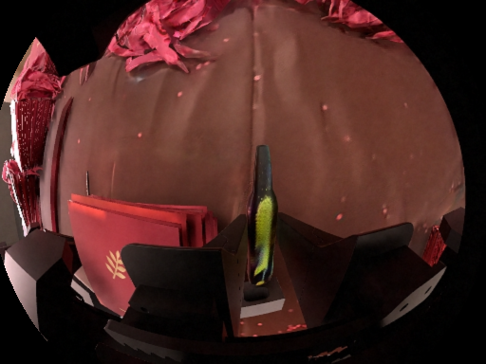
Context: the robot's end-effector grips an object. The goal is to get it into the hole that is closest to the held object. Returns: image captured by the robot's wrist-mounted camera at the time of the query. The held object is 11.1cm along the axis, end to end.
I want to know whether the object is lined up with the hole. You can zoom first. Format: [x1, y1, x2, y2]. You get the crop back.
[200, 220, 310, 330]
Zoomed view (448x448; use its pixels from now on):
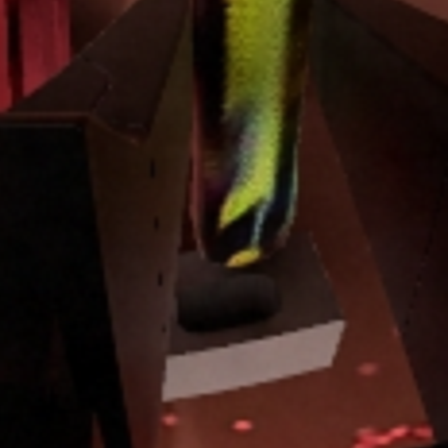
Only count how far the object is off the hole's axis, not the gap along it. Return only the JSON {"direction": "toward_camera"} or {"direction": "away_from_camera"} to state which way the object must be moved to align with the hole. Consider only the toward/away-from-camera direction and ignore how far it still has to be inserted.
{"direction": "toward_camera"}
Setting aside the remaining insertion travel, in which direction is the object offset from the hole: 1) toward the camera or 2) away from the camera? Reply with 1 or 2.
2
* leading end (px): (240, 256)
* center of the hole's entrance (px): (227, 303)
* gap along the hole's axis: 1.0 mm
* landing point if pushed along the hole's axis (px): (240, 259)
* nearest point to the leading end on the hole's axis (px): (227, 301)
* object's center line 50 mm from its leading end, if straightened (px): (251, 86)
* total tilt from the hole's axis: 1 deg
